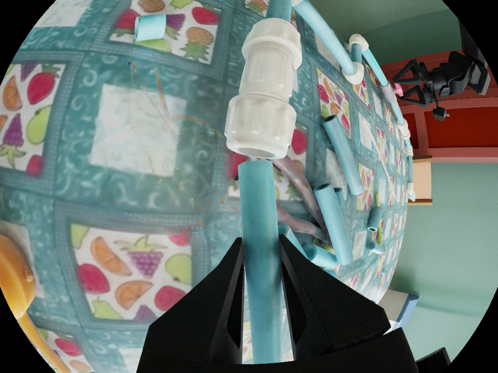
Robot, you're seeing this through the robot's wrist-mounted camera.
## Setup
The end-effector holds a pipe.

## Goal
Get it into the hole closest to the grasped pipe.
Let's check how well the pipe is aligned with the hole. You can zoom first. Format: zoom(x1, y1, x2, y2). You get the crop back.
zoom(190, 120, 350, 280)
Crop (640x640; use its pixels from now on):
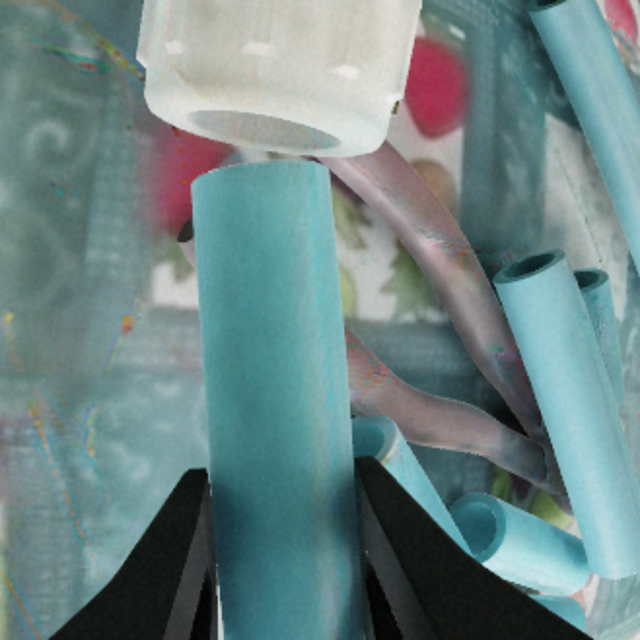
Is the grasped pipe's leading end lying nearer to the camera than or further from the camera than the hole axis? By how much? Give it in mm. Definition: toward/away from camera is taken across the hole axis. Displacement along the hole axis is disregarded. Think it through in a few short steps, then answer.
Leading end at (259, 173), hole at (263, 131)
Gap along the axis ≈ 5.3 mm
Pushed straight in, it lands at (265, 139)
Its miss has a component of 7.9 px further from the camera
Scale that way ≈ 1.27 px/mm
Offset = 7.9 / 1.27 = 6.2 mm
Answer: 6.2 mm further
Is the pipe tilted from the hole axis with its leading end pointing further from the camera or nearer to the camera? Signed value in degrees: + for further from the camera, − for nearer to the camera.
7
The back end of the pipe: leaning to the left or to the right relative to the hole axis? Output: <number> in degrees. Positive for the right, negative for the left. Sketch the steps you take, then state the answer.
Leading end at (259, 173)
50 mm back along its center line: (283, 506)
If it were straight, that would be at (203, 492)
The difference has a component of 78.9 px to the right
At about 6.62 px/mm, that's 78.9 / 6.62 = 11.9 mm
Its back end leans asin(11.9 / 50) = 14° that way, so its leading end points to the left
Answer: 14
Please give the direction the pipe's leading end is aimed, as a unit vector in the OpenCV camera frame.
[-0.07, -0.99, 0.13]
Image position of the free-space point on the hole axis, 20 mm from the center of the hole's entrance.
(239, 268)
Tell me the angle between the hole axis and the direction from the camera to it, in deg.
79
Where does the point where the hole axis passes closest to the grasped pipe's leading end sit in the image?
(257, 166)
